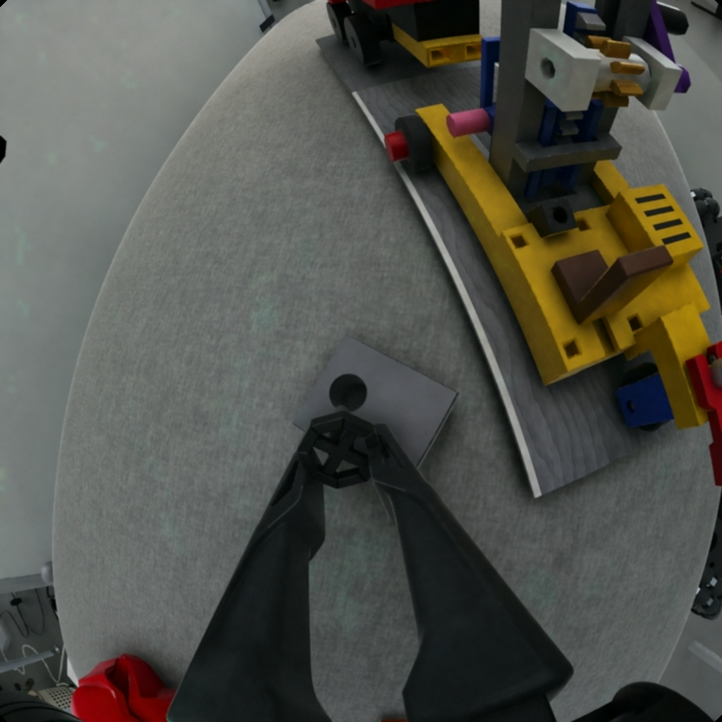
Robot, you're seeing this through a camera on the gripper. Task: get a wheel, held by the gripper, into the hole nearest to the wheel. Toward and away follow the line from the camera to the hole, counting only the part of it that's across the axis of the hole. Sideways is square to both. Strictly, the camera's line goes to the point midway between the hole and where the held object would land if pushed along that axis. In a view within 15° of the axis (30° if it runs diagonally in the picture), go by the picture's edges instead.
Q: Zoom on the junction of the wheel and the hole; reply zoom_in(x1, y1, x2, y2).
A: zoom_in(260, 330, 420, 490)
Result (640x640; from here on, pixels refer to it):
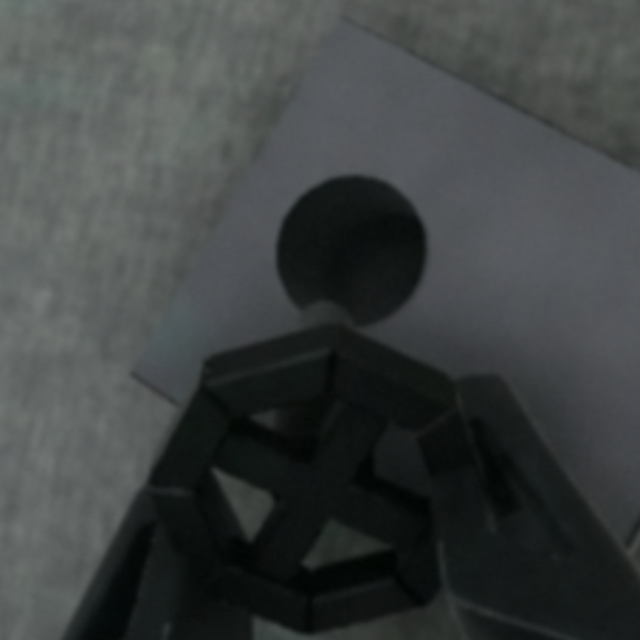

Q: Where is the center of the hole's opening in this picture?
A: (350, 250)

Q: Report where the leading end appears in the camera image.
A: (325, 314)

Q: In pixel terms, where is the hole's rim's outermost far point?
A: (286, 214)

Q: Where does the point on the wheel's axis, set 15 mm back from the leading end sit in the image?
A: (322, 404)

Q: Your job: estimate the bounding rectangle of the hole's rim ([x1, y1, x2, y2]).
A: [276, 175, 426, 327]

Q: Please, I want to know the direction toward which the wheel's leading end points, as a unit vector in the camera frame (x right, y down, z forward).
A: [-0.04, -0.29, 0.95]

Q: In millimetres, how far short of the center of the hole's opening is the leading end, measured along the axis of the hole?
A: 3.3 mm

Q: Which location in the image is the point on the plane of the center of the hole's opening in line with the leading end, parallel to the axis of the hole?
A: (335, 319)

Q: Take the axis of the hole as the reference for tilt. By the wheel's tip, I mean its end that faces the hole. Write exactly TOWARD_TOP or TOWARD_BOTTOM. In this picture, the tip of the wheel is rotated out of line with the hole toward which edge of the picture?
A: TOWARD_TOP

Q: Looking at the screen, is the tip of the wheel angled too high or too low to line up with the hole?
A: Too high

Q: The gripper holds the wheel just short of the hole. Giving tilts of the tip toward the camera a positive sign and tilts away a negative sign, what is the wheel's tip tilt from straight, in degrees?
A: -28.9°

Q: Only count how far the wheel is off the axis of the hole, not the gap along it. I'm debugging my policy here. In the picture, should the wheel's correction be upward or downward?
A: Upward

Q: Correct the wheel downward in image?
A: No

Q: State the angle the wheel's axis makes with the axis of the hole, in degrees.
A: 34.9°
